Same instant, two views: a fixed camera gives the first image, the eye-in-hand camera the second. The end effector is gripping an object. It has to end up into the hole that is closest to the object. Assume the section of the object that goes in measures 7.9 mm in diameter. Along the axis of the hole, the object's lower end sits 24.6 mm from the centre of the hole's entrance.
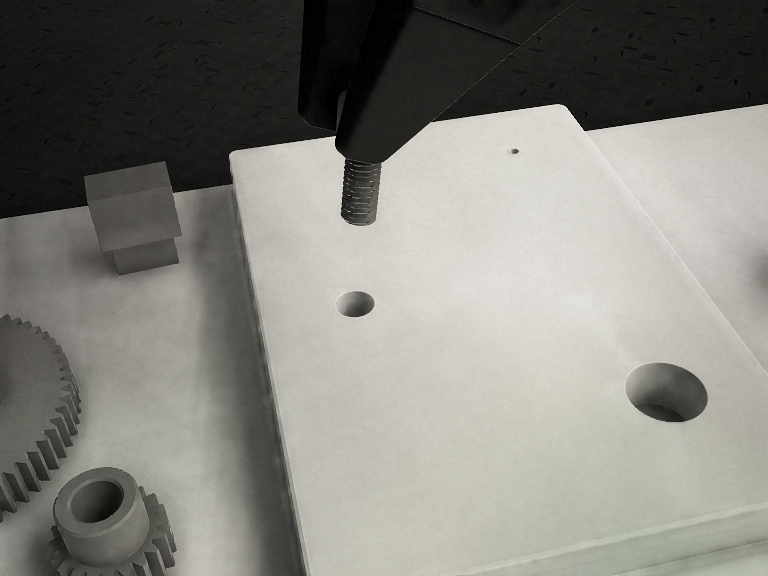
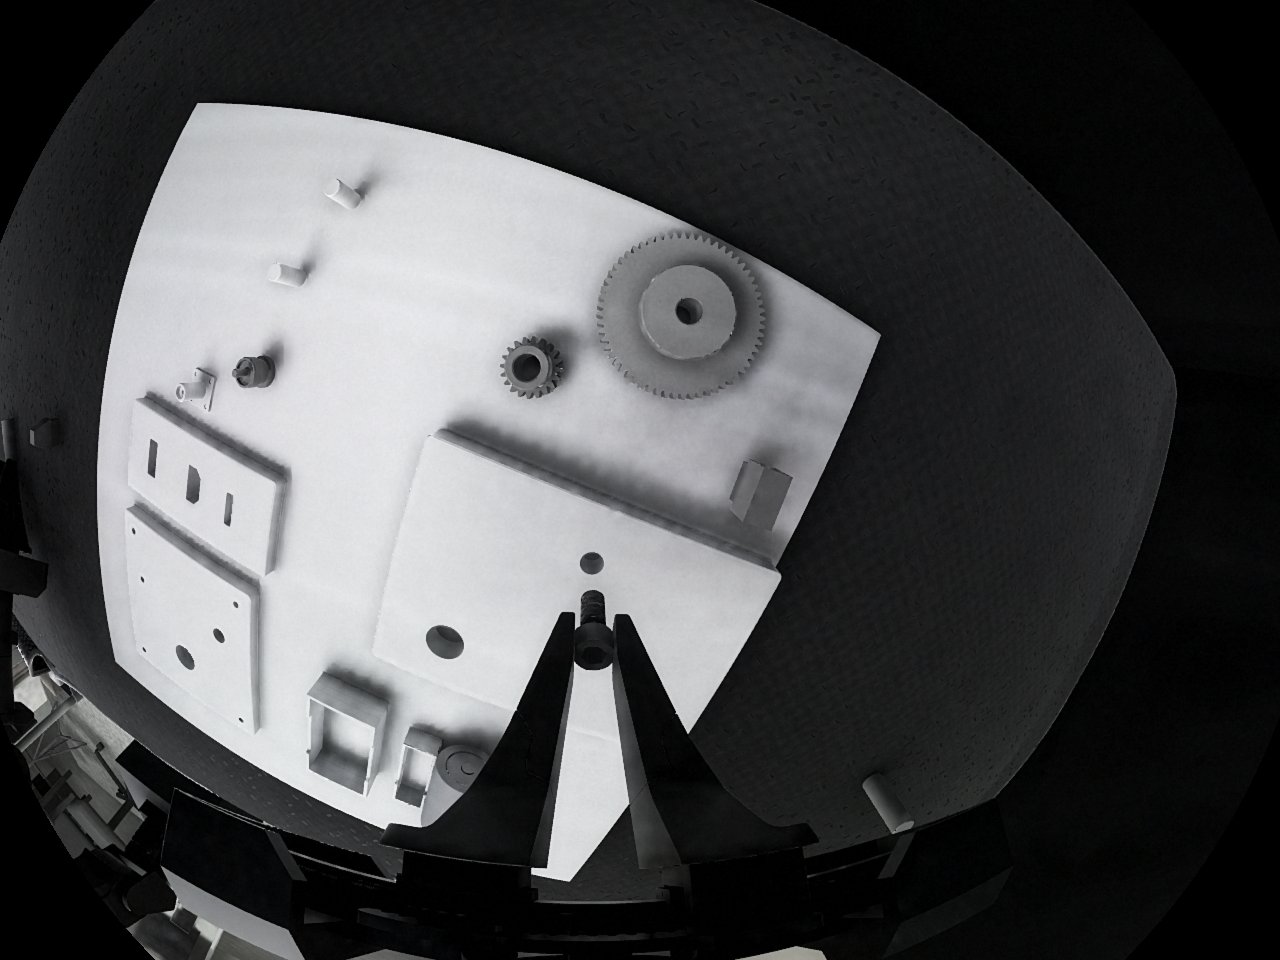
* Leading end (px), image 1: (358, 216)
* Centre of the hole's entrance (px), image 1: (354, 303)
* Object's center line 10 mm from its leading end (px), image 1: (361, 177)
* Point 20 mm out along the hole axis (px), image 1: (350, 237)
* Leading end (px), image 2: (592, 598)
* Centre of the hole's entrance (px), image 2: (592, 563)
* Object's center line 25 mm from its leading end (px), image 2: (593, 648)
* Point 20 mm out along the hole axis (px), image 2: (592, 586)
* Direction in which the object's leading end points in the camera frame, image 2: [-0.10, -0.36, 0.93]
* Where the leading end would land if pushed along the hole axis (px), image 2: (592, 569)
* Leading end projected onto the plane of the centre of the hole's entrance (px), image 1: (362, 299)

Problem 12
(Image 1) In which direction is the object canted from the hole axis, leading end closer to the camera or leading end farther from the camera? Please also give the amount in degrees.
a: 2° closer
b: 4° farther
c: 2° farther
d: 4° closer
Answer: d

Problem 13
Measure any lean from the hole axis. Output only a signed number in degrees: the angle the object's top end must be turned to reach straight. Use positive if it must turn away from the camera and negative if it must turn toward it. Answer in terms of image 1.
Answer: -4

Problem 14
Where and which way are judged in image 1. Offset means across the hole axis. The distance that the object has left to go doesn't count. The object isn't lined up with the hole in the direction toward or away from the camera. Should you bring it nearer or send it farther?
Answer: Nearer

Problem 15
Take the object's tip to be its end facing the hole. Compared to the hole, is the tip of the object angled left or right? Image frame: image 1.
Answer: Left.

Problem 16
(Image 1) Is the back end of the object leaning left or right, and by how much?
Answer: Right, 7°
